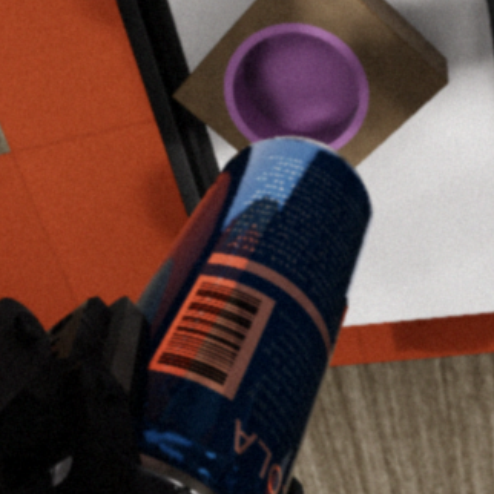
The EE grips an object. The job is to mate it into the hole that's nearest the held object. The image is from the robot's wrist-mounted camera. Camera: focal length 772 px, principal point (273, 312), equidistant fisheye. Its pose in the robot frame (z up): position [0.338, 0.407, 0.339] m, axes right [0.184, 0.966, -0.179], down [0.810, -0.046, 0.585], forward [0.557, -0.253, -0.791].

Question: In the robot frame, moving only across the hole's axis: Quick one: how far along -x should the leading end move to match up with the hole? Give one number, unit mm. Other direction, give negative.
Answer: 6.9
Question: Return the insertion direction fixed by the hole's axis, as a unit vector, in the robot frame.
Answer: [0.00, 0.00, -1.00]
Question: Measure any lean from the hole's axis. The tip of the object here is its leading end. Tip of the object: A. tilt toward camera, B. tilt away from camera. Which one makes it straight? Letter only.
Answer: B
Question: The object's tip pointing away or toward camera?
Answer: toward
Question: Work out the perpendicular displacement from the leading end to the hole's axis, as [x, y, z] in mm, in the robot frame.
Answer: [-6.9, -14.0, 0.0]
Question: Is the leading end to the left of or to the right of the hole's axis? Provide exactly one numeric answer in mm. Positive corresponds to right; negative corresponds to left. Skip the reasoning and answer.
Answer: 15.5
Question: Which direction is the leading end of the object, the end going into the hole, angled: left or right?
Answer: right
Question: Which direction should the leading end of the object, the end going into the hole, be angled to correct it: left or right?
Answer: left
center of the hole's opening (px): (295, 93)
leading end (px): (299, 198)
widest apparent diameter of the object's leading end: 142 px
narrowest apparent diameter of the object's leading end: 117 px
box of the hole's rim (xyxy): [233, 32, 359, 151]
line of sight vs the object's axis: 34°
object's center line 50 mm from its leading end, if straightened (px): (271, 282)
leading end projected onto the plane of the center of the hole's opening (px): (330, 104)
